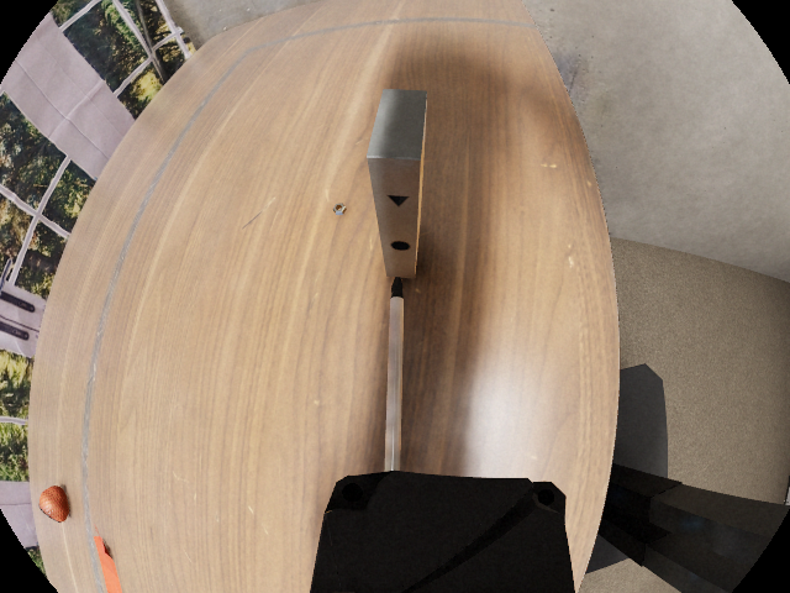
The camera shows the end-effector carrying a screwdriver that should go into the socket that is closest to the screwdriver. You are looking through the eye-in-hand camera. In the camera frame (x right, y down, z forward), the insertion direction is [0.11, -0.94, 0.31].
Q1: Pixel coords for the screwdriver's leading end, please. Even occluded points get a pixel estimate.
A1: (397, 277)
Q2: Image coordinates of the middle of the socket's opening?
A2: (400, 245)
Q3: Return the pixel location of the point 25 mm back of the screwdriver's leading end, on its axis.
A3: (396, 329)
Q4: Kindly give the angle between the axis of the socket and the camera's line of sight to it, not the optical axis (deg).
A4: 62
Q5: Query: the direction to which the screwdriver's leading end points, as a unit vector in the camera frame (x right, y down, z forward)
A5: [0.03, -0.91, 0.41]
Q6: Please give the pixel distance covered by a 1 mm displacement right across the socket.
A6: 2.0
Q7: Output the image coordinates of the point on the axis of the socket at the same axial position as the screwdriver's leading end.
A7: (396, 282)
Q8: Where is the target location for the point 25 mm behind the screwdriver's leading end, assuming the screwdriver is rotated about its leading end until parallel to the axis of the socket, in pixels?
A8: (391, 330)
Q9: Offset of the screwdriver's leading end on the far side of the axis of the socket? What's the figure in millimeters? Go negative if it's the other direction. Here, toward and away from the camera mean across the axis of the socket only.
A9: -6.2
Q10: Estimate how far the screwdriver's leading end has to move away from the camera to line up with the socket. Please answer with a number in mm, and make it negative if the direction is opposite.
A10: 6.2
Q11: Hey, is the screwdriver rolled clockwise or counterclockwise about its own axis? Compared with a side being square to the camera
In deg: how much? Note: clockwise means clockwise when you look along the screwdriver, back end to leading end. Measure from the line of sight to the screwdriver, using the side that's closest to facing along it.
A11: Hard to tell from this view: somewhere between 21° clockwise and 23° counterclockwise. I'd look again from closer, or from another side.
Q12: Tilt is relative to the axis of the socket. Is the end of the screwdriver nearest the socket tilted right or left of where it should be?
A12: left
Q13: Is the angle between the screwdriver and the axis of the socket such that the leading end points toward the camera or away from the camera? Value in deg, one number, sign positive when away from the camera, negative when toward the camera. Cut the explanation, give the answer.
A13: 6
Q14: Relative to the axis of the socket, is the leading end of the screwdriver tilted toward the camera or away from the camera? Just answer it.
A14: Away
